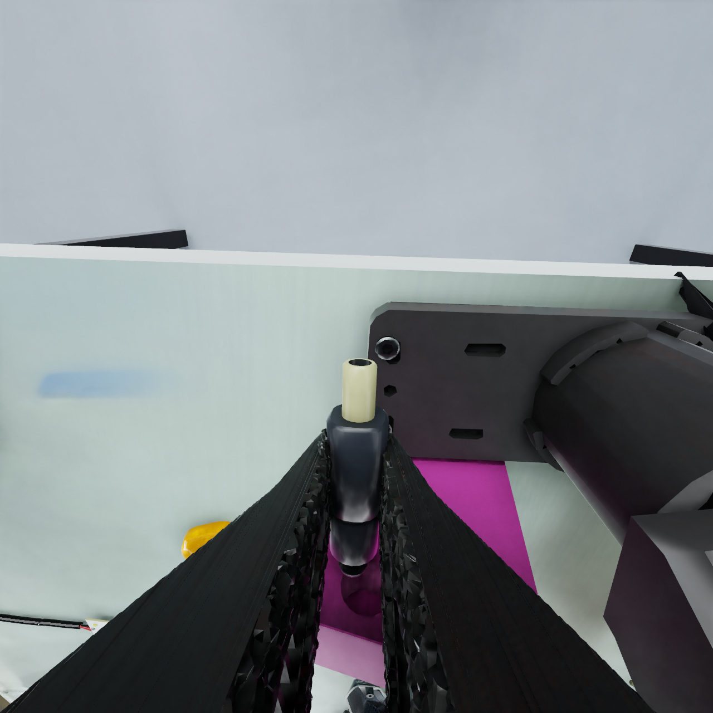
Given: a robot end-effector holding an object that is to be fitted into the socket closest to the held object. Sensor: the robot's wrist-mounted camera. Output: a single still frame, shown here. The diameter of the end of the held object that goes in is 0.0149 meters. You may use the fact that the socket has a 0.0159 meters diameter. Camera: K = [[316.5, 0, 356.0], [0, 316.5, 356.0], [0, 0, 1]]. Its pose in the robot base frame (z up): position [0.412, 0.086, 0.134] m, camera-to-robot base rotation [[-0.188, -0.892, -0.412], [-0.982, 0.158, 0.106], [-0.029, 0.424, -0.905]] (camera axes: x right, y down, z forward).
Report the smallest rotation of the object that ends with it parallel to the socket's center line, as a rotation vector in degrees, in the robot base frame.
[-2, -9, -1]

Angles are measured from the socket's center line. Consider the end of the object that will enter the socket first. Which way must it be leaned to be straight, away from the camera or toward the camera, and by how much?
Away from the camera, 9.1°

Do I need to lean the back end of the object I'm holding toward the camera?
Yes.

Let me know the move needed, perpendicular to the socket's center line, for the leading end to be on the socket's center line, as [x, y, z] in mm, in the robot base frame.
[-1.0, -4.4, 4.3]

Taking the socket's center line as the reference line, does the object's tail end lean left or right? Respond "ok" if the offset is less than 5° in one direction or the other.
ok

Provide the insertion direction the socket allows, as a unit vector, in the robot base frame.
[-0.97, 0.23, 0.00]

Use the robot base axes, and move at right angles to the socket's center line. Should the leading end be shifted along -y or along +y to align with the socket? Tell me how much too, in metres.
-y, 0.004 m

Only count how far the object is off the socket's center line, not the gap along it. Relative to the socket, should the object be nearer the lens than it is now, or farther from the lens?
Nearer

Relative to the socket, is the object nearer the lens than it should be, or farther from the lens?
Farther

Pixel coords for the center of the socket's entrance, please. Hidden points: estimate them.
(366, 586)

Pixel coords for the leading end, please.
(352, 565)

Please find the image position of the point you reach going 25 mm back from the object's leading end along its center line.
(355, 500)

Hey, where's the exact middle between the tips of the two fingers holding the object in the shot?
(357, 445)

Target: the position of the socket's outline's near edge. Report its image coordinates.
(364, 616)

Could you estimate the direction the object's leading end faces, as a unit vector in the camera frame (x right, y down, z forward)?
[-0.03, 0.96, 0.27]

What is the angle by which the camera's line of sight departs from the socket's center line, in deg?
29.1°

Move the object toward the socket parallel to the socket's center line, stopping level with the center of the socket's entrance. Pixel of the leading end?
(352, 571)

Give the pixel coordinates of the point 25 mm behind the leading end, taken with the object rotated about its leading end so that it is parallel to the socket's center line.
(356, 511)
